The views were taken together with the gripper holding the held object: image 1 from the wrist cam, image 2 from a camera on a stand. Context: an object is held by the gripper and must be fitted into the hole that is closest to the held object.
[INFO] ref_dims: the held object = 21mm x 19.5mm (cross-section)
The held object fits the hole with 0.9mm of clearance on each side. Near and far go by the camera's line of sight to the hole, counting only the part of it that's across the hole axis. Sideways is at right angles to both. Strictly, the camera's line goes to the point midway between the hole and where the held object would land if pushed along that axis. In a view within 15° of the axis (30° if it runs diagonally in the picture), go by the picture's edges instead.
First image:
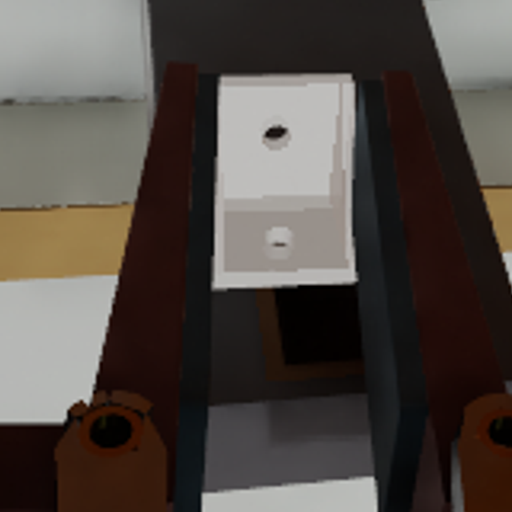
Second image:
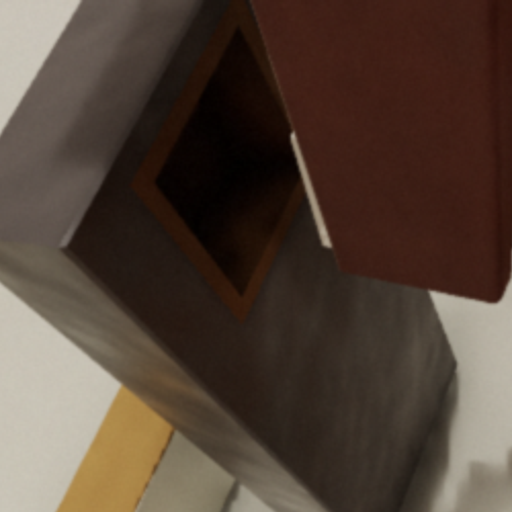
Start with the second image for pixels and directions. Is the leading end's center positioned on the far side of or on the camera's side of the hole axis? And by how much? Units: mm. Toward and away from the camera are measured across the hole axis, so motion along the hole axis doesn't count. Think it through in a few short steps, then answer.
The second image: leading end at [341, 131], hole at [240, 171]
The first image: leading end at [276, 241], hole at [352, 298]
Let g be the gap along the axis, d the offset away from the second image's camera, and s the offset downward in the second image
s ≈ -4.8 mm
In the second image it looks 13.0 mm out along the axis: 0.79 g + 0.61 d + 0.02 s = 13.0
In the first image it looks -12.3 mm across the axis (right is positive): -0.87 d + 0.5 s = -12.3
Solving: g = 7.8 mm, d = 11.4 mm
So: 11.4 mm to the far side
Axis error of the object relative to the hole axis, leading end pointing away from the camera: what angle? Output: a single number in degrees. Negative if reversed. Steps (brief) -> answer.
Leading end at [341, 131]
10 mm back along its center line: [413, 145]
If it were straight, that would be at [411, 132]
The difference has a component of 4.3 px away from the camera
At about 3.48 px/mm, that's 4.3 / 3.48 = 1.2 mm
Its rear end leans asin(1.2 / 10) = 7° that way, so its leading end points towards the camera
So: -7
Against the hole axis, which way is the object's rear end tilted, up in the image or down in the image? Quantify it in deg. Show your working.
Leading end at [341, 131]
10 mm back along its center line: [413, 145]
If it were straight, that would be at [411, 132]
The difference has a component of 12.5 px down in the image
At about 8.96 px/mm, that's 12.5 / 8.96 = 1.4 mm
Its rear end leans asin(1.4 / 10) = 8° that way, so its leading end points up in the image
So: 8° down
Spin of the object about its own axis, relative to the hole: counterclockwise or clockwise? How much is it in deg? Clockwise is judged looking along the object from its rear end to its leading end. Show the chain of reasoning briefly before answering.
Across its leading end, its midline runs from [308, 196] to [372, 70]
Matched to the hole, that would run from [308, 197] to [372, 69]
So it's rolled about 1° clockwise
So: 1° clockwise
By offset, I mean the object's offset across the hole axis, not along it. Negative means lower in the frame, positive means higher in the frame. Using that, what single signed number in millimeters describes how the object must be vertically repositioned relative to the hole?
-4.8 mm
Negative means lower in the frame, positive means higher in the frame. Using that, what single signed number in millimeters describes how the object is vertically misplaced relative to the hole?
+4.8 mm
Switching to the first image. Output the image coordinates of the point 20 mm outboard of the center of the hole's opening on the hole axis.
[368, 204]
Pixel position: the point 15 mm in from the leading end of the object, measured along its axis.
[284, 155]
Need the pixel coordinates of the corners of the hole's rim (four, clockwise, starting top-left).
[267, 246], [413, 238], [442, 353], [284, 365]
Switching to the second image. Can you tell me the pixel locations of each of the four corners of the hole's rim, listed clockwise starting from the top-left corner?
[238, 25], [307, 162], [241, 297], [153, 182]
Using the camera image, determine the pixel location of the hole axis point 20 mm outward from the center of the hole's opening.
[382, 177]
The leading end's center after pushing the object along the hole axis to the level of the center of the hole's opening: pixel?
[291, 131]
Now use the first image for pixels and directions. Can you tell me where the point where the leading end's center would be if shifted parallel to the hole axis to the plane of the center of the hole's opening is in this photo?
[272, 276]
